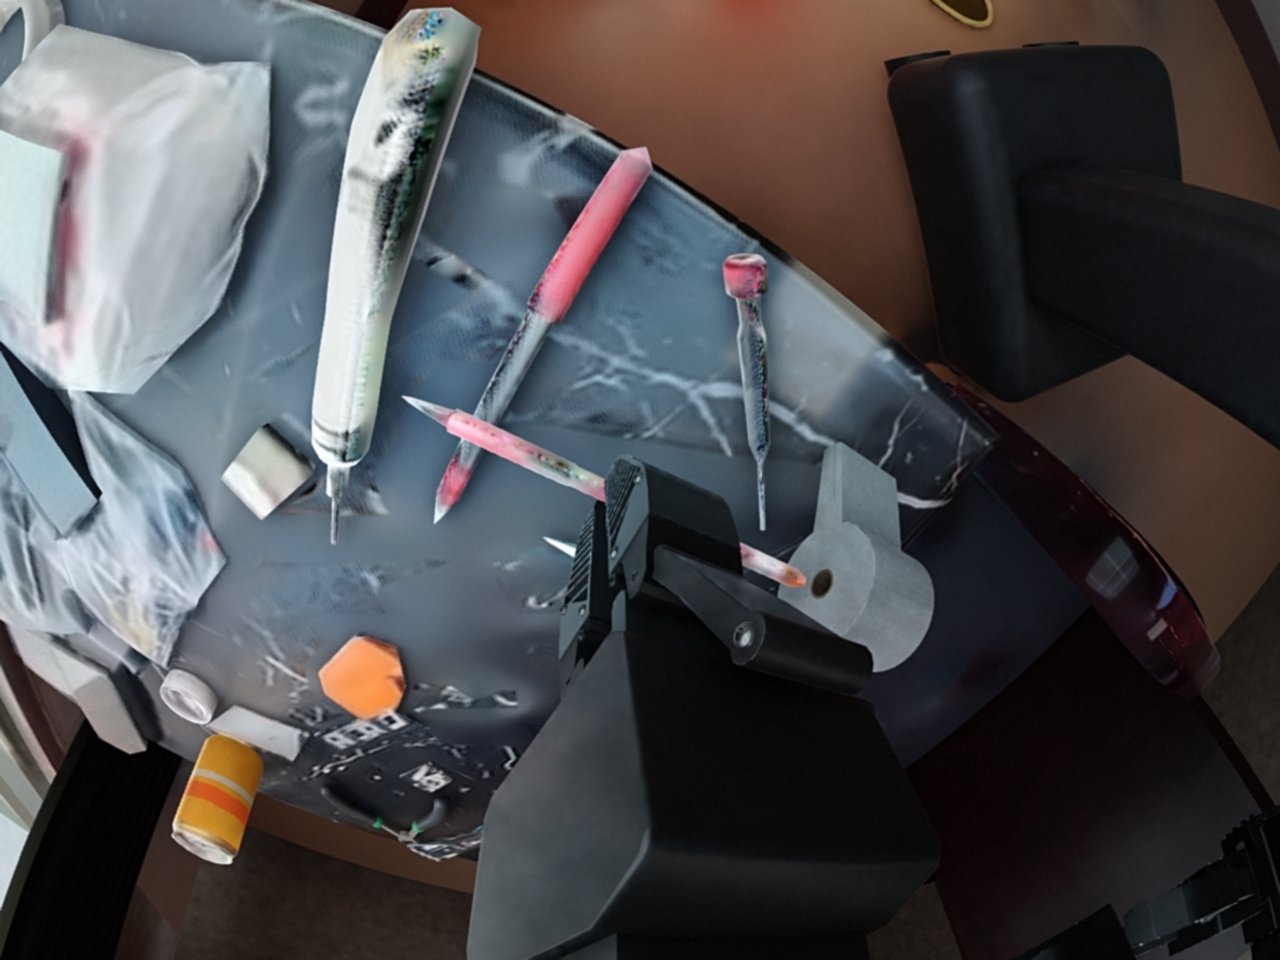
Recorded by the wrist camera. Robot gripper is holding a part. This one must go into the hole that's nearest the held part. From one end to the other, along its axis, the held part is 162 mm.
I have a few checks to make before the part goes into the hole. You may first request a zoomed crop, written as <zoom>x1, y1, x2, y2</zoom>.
<zoom>760, 520, 880, 640</zoom>
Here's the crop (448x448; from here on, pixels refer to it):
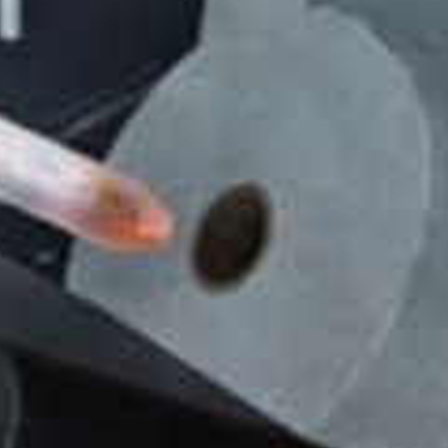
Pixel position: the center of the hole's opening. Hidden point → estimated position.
[231, 237]
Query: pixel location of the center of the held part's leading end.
[161, 232]
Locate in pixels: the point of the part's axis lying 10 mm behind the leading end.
[83, 197]
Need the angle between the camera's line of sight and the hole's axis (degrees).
49.0
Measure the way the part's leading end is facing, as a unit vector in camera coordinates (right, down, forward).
[0.89, 0.42, 0.17]
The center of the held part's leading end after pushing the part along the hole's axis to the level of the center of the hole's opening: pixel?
[202, 250]
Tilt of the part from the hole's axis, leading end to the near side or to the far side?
near side
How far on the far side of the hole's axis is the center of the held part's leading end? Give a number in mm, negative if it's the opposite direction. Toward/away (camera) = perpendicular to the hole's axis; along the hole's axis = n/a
3.4
